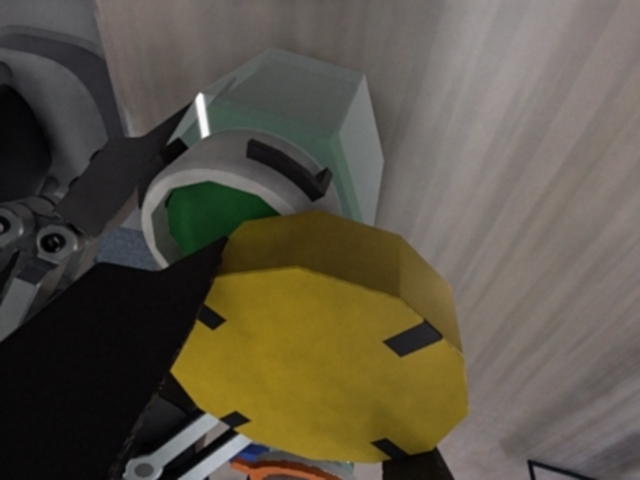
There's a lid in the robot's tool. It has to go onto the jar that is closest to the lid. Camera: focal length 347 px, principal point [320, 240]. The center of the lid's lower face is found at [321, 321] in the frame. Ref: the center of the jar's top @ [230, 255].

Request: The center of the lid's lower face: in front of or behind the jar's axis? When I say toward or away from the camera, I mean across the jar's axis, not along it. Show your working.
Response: Leading end at [321, 321], jar at [230, 255]
Gap along the axis ≈ 2.4 mm
Pushed straight on, it lands at [323, 313]
Its miss has a component of 18.9 px away from the viewer
Scale that way ≈ 2.7 px/mm
Offset = 18.9 / 2.7 = 7.0 mm
So: Behind
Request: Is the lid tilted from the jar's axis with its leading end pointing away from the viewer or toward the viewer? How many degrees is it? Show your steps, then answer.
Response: If it were straight, the lid would be seen about 53° from end-on
It's seen about 49° from end-on
Its back end leans 53 - 49 = 4° toward the viewer, so its leading end points away from the viewer
So: 4 deg away
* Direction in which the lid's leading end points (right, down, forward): [0.19, -0.56, 0.81]
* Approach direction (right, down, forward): [0.21, -0.62, 0.76]
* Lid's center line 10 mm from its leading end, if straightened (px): [312, 357]
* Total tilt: 4 deg
